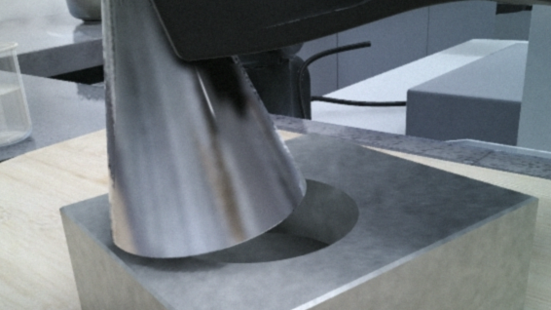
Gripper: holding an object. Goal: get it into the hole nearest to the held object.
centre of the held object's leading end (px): (207, 203)
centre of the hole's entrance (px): (254, 212)
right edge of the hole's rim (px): (356, 203)
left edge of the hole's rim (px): (153, 222)
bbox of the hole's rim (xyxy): [153, 175, 359, 263]
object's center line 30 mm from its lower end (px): (167, 61)
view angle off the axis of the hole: 66°
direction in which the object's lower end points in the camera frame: [0.23, 0.88, 0.42]
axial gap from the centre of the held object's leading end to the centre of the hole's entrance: 3.9 mm
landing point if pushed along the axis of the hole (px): (209, 220)
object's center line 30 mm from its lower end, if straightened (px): (191, 57)

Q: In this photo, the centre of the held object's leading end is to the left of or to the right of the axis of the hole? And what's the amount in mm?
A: left, 9.8 mm

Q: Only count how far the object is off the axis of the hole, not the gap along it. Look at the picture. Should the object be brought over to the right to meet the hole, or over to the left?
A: right

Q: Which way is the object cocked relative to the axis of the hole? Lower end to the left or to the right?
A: right

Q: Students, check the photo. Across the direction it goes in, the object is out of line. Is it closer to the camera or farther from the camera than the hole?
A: Closer

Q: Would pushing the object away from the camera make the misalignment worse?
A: No

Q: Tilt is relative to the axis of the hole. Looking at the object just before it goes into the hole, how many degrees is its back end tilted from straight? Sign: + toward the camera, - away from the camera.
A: +2°

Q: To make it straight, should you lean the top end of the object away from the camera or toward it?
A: away
